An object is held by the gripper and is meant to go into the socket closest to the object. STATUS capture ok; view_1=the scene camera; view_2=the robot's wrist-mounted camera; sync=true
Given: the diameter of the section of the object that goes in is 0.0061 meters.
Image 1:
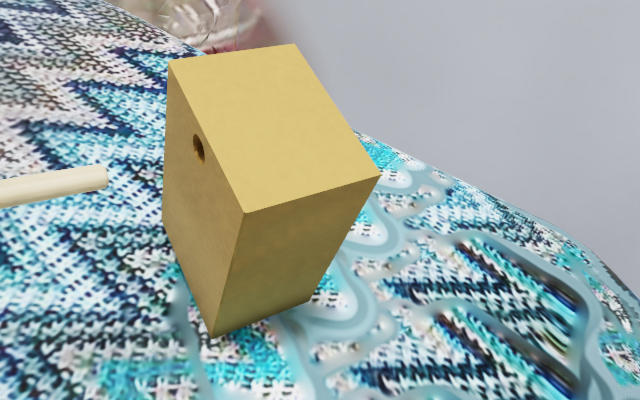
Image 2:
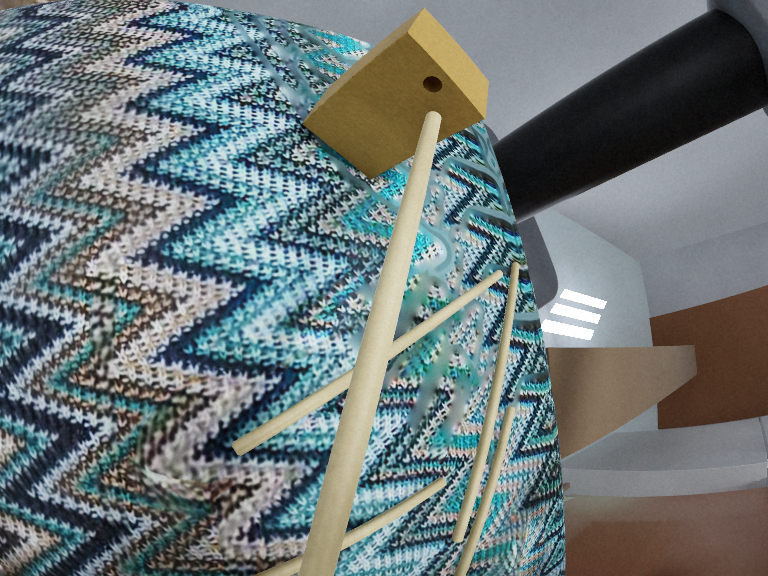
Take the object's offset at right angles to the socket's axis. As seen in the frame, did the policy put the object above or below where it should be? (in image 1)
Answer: Below

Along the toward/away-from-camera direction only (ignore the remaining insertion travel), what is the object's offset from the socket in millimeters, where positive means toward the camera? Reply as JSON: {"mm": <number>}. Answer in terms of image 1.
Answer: {"mm": 4.3}

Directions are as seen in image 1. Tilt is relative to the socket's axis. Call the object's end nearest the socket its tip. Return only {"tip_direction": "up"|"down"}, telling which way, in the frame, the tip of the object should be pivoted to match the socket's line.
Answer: {"tip_direction": "up"}
